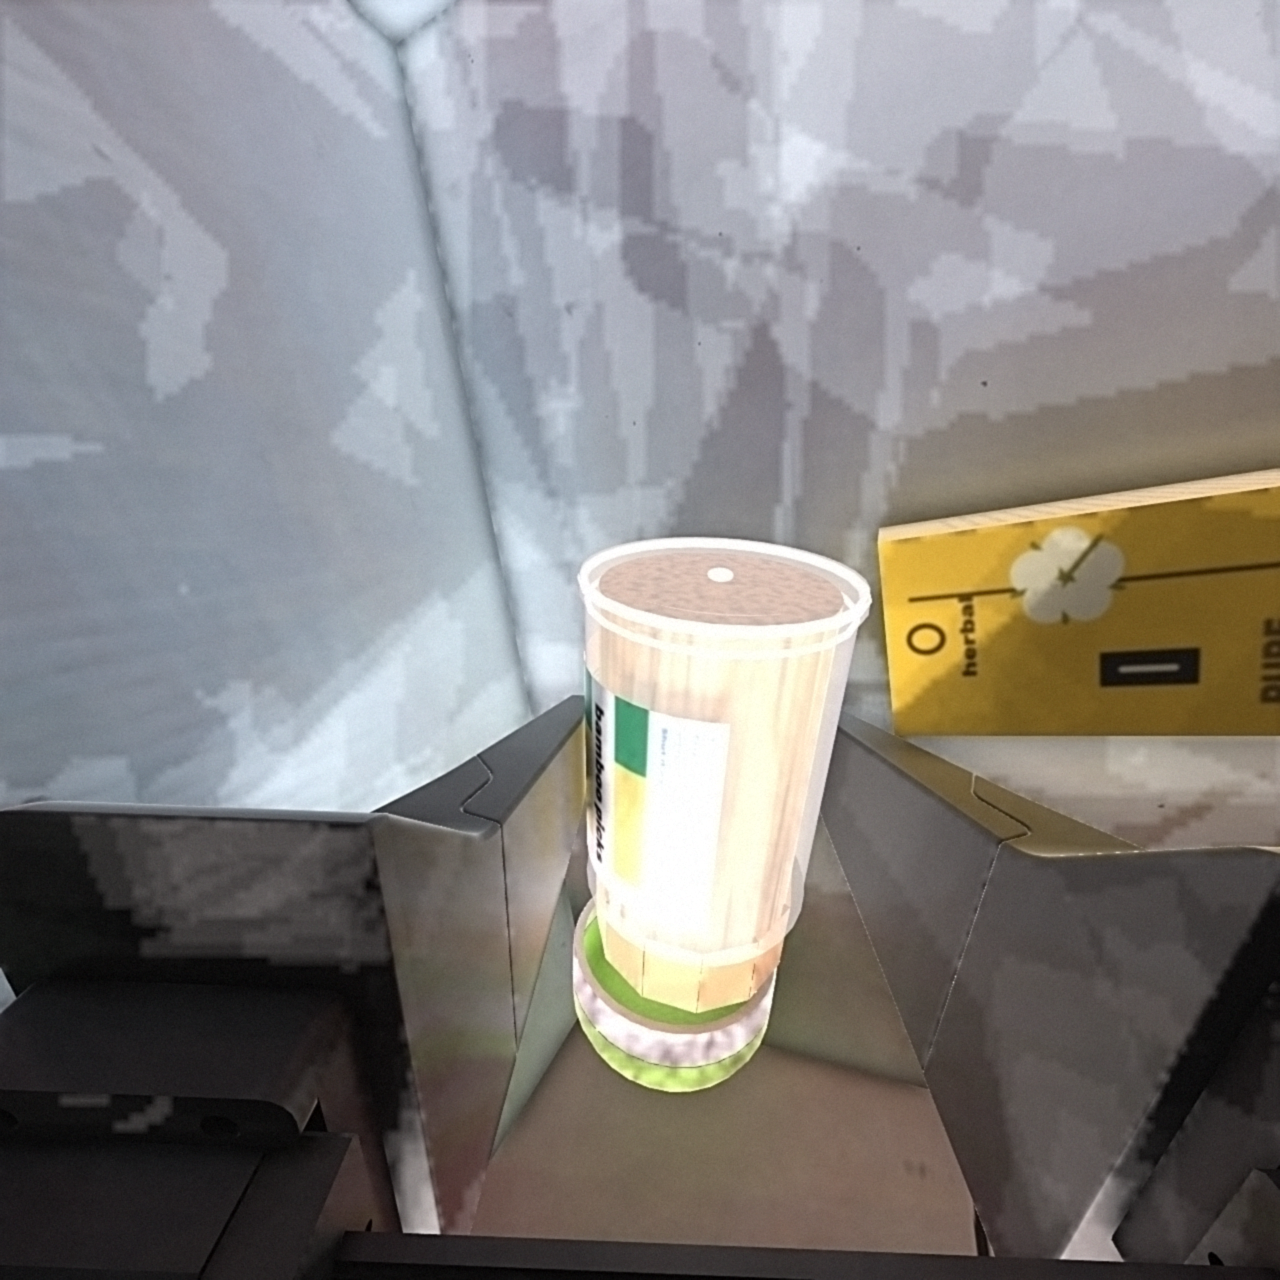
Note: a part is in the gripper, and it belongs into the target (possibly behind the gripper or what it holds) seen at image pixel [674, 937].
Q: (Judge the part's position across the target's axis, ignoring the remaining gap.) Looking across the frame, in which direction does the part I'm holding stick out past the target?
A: To the right.

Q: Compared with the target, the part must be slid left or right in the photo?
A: Left

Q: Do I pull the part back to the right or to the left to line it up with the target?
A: left

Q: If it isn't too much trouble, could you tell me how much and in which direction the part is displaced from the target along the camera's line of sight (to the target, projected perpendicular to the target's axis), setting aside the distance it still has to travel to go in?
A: 3.0 mm toward the camera

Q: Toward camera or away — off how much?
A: 3.0 mm toward the camera.

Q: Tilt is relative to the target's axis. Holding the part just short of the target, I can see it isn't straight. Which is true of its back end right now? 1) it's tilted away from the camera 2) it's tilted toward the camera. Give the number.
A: 2

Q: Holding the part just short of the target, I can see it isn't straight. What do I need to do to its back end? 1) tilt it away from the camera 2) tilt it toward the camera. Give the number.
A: 1

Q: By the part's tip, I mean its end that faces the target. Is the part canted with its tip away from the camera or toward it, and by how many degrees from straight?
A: Tip away from the camera, 7.5°
